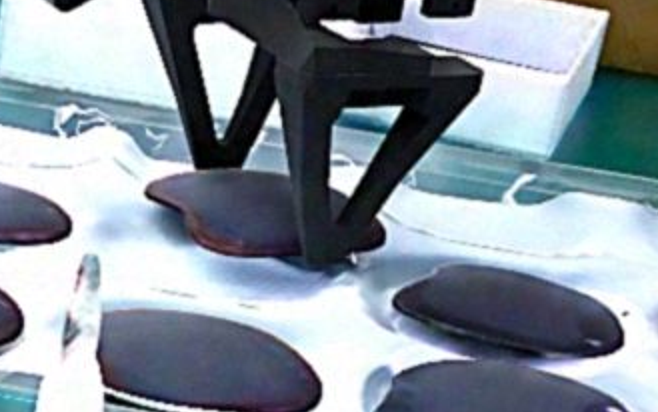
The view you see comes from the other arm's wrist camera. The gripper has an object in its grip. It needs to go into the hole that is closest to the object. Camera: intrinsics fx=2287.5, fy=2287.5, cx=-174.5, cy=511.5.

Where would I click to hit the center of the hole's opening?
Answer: (221, 248)
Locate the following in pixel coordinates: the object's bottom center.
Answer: (262, 218)
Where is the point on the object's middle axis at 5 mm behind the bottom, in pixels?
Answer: (265, 204)
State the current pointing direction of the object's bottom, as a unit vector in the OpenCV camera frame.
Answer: [-0.08, 0.87, 0.48]
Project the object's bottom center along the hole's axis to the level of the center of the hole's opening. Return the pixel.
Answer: (259, 232)
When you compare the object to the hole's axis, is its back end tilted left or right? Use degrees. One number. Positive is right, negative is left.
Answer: -1.1
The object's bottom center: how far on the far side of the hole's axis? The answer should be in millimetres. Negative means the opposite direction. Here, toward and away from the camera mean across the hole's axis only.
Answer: +23.5
